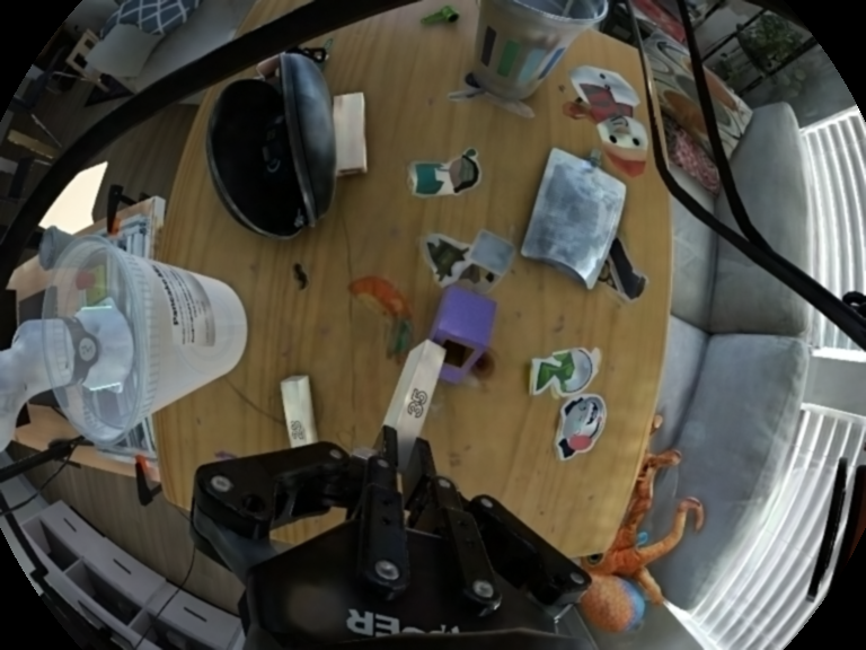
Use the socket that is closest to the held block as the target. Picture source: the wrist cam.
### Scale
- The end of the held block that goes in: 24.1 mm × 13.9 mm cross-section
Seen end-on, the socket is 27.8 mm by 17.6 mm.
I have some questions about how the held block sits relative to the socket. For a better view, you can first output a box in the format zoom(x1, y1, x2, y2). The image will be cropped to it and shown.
zoom(360, 300, 520, 460)
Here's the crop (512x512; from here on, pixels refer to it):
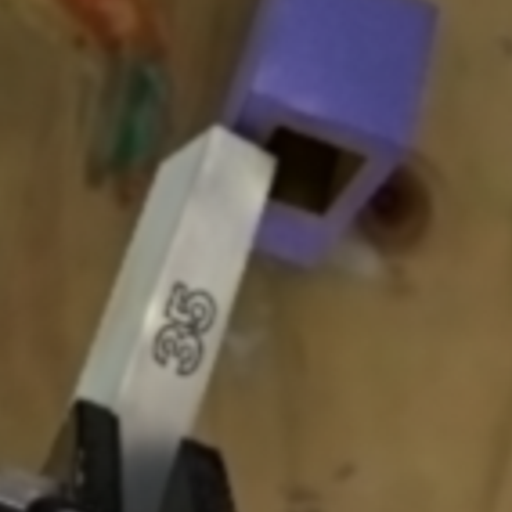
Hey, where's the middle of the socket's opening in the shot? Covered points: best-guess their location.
x=301, y=173
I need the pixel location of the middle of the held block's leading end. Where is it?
x=217, y=160
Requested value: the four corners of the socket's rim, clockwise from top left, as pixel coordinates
x=277, y=124, x=368, y=157, x=322, y=216, x=241, y=187
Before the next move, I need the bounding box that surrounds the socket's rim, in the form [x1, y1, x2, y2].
[241, 124, 368, 216]
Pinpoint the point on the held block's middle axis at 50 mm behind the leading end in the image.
x=132, y=406
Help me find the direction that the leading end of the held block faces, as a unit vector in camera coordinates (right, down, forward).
[0.28, -0.80, 0.53]
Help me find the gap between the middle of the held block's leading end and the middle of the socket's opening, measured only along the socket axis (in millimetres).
2.8 mm
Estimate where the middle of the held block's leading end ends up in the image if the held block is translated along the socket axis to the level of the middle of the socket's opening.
x=221, y=147
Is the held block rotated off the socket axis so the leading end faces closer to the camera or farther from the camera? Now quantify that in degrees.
closer, 1 deg
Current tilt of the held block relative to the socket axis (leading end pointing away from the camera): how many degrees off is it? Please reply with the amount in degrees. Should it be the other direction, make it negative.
-1
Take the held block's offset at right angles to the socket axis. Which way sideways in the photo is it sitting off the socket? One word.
left
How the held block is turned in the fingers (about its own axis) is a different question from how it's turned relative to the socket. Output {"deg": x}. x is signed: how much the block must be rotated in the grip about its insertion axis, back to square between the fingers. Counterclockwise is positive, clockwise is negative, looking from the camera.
{"deg": 8}
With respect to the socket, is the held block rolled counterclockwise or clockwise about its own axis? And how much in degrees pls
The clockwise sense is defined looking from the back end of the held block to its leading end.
clockwise, 16 deg
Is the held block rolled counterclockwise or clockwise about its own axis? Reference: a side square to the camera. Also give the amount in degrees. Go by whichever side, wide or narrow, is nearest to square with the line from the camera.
clockwise, 20 deg
